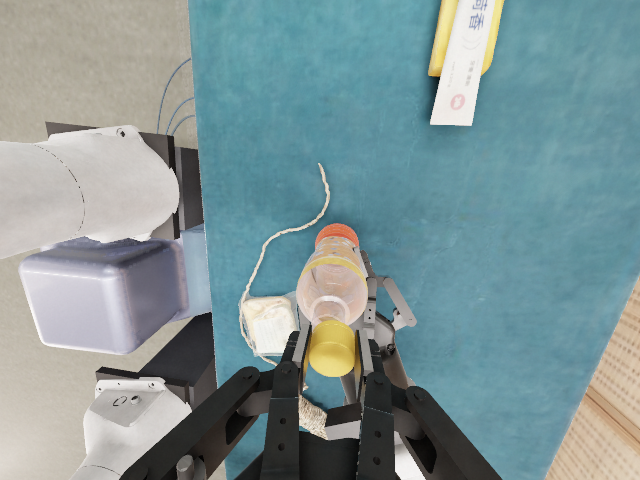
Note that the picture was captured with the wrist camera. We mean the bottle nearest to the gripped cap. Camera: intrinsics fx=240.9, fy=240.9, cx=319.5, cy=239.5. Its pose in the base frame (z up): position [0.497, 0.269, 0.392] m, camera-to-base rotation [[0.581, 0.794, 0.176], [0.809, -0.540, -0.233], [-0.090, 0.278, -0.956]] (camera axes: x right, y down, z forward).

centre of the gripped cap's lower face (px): (333, 337)
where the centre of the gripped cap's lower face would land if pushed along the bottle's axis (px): (333, 335)
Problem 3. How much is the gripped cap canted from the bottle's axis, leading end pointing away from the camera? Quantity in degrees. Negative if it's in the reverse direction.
-5
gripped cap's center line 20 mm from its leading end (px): (331, 360)
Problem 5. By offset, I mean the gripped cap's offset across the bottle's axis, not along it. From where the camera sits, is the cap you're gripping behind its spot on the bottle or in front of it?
Behind
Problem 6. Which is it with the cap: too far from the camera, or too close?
Too far from the camera, 4.0 mm.
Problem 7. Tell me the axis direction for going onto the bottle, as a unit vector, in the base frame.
[0.00, 0.00, -1.00]
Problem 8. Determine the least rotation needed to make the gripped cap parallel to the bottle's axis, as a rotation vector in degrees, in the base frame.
[-3, -4, 0]
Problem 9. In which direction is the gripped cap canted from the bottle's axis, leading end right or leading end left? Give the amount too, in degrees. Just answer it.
0 degrees
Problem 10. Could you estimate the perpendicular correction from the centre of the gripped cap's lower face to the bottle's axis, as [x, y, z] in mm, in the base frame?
[-5.7, -0.8, 0.0]
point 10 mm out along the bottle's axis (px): (326, 339)
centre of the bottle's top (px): (327, 329)
